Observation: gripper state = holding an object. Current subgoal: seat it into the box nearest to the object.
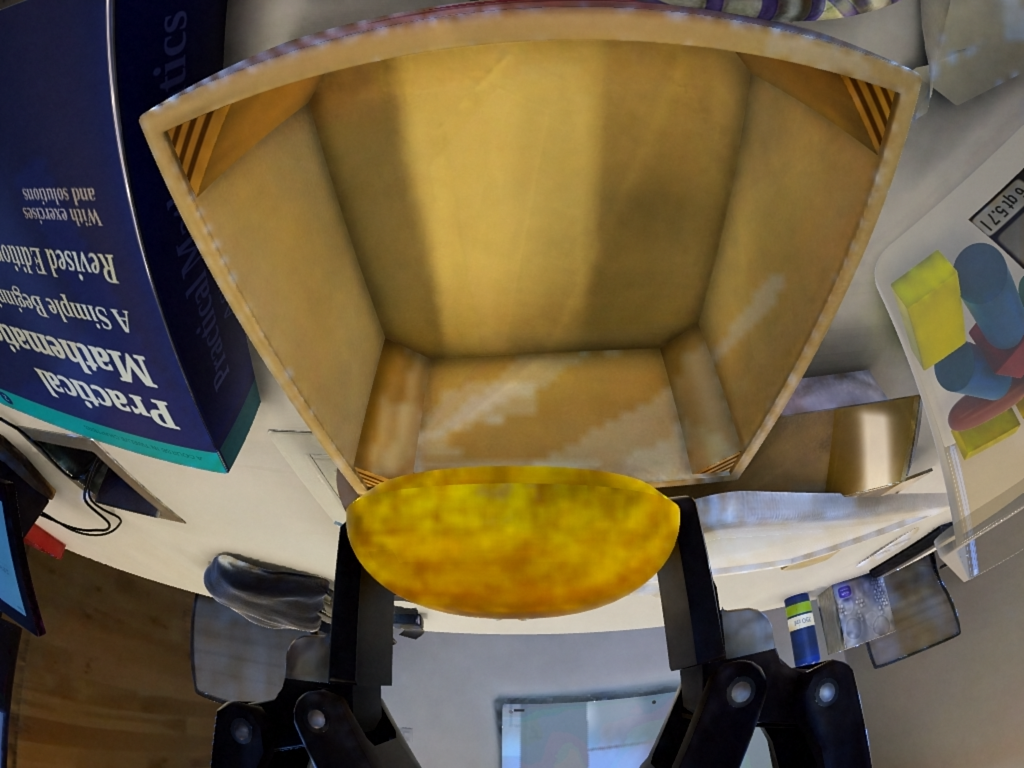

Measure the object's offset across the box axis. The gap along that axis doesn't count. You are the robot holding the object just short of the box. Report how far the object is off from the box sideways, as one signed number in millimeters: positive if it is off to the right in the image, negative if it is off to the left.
-7.9 mm
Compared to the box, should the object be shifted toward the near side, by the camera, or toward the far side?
Toward the near side, 23.0 mm.
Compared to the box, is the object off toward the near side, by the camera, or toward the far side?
Toward the far side, 23.0 mm.
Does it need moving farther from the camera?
No.
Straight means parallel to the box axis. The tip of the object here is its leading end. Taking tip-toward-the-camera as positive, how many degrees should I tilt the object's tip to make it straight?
-11.0 degrees
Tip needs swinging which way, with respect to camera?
Away from the camera.
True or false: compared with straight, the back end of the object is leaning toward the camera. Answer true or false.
false
